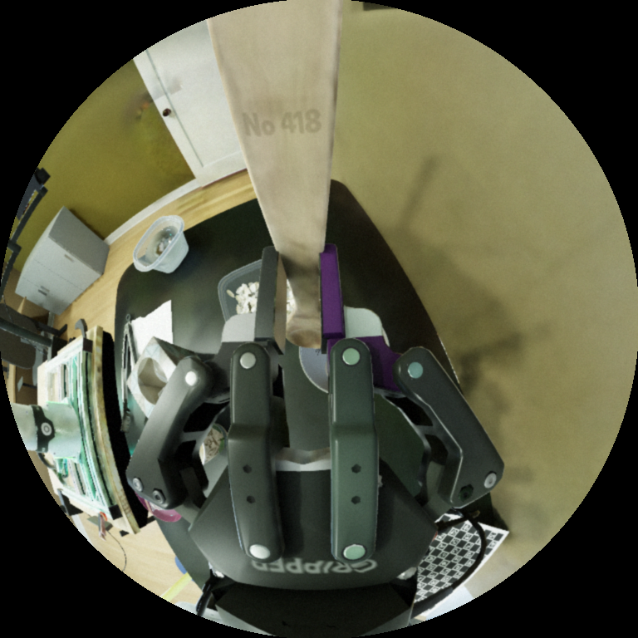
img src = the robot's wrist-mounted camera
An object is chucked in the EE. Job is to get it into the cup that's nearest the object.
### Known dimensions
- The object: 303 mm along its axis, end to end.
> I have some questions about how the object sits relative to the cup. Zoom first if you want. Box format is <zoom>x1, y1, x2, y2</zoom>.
<zoom>170, 210, 450, 490</zoom>
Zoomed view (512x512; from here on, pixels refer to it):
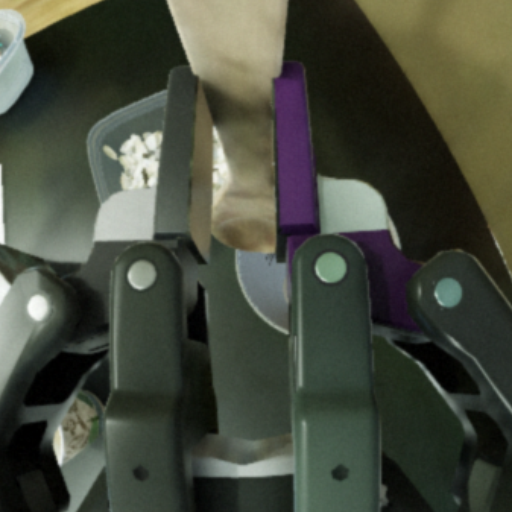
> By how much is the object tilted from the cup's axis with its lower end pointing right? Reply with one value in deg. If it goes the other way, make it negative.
-4
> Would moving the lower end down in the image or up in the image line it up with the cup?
down
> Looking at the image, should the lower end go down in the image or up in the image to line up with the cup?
down
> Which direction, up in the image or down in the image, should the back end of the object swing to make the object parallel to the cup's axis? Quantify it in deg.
up, 1°
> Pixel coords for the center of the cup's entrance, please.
(319, 255)
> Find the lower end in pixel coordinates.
(258, 247)
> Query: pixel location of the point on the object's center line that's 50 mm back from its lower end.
(255, 227)
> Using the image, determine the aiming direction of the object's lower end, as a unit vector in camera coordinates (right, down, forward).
[0.00, 0.31, 0.95]
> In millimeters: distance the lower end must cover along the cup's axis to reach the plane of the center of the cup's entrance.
Unclear when looking along the axis: about 0 to 8 mm. A side view would help.
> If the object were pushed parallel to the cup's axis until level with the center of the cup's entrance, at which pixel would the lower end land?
(259, 248)
